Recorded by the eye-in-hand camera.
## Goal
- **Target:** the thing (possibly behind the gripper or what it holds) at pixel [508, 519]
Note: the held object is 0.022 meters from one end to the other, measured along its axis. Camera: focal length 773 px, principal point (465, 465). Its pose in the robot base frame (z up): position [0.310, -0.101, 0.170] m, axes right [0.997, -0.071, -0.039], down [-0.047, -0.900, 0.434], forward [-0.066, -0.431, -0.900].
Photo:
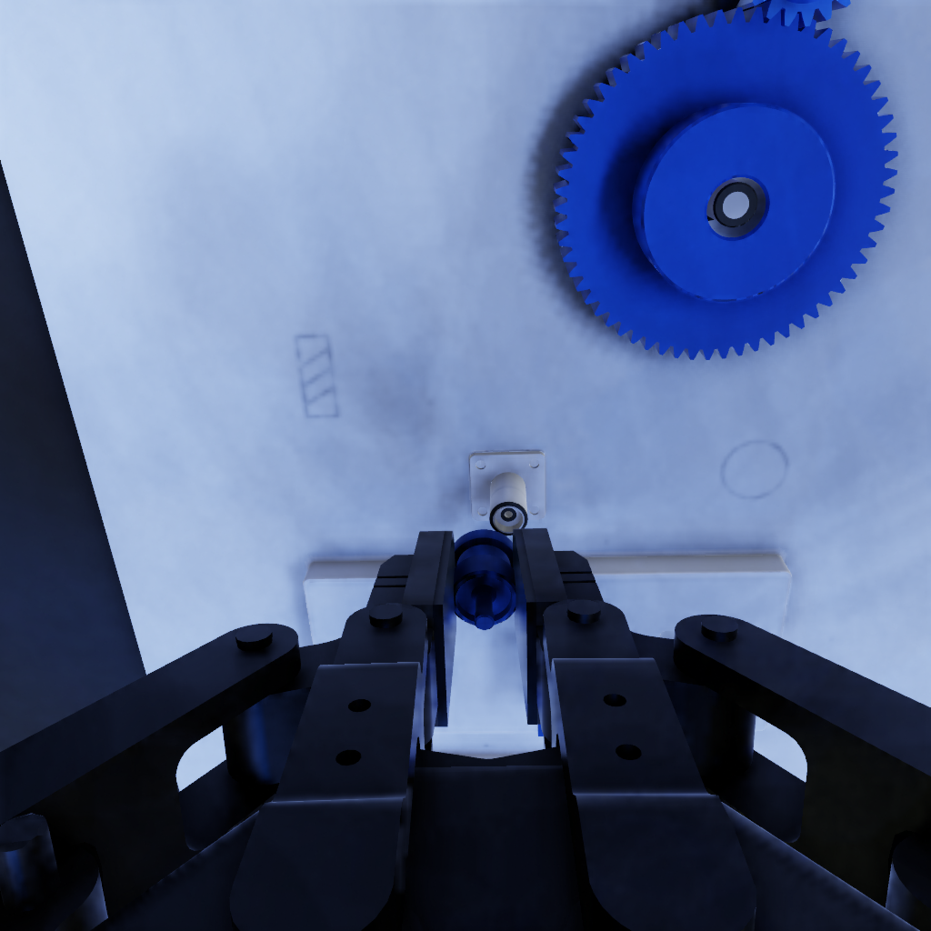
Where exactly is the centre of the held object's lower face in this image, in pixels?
(483, 557)

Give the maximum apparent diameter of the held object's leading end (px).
69 px

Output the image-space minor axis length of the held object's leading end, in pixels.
57 px

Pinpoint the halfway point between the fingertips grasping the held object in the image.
(484, 588)

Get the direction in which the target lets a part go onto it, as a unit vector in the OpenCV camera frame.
[0.04, -0.43, 0.90]

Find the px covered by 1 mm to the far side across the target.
4.0

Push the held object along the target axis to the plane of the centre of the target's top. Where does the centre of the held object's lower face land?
(484, 543)

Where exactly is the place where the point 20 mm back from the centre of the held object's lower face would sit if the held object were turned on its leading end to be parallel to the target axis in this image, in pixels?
(481, 613)

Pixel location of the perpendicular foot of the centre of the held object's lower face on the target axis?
(509, 532)

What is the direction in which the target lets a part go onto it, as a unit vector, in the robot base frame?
[0.00, 0.00, -1.00]

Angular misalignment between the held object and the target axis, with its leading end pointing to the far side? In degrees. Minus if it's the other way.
-1

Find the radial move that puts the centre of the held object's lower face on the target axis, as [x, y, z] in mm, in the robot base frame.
[5.7, 5.8, 0.0]

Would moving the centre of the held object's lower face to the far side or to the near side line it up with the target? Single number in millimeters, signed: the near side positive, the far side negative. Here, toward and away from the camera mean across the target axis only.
6.2

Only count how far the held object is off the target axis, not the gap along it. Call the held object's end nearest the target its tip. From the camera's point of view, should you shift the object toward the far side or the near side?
The near side

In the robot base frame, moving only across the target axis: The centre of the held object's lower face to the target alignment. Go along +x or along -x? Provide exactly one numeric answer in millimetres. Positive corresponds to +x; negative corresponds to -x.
5.7

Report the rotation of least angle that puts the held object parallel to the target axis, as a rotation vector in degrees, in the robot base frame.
[-1, -1, 0]

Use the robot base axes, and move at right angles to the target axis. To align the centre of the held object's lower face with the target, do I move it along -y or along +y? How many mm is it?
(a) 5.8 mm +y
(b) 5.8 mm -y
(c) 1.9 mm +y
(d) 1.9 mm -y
a

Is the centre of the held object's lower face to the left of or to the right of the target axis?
Left
